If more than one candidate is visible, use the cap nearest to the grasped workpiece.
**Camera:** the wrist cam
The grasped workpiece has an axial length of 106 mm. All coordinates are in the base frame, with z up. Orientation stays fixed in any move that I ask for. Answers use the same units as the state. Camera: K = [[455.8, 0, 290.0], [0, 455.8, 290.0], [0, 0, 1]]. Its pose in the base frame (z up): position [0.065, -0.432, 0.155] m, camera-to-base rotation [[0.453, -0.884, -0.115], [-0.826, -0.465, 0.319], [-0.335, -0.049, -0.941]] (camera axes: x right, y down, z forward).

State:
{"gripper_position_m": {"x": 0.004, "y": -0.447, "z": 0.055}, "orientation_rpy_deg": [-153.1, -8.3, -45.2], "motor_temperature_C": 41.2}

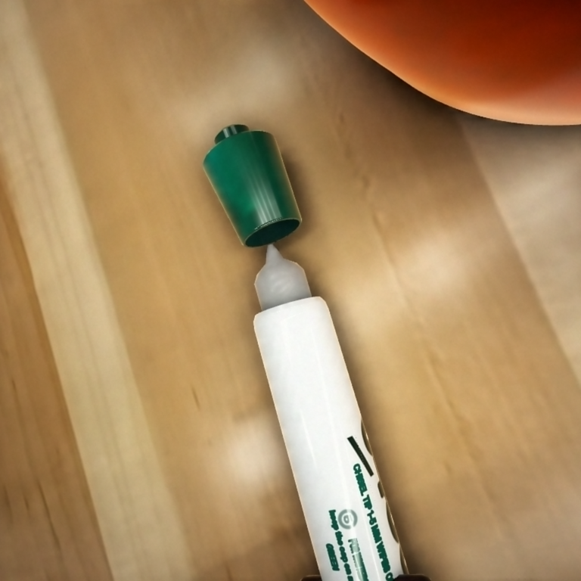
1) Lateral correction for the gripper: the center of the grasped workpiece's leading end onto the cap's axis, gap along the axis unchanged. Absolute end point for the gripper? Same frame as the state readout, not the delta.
{"x": 0.005, "y": -0.448, "z": 0.052}

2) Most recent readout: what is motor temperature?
41.2 C

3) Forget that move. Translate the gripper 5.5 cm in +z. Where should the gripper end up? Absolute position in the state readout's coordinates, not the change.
{"x": 0.004, "y": -0.447, "z": 0.110}
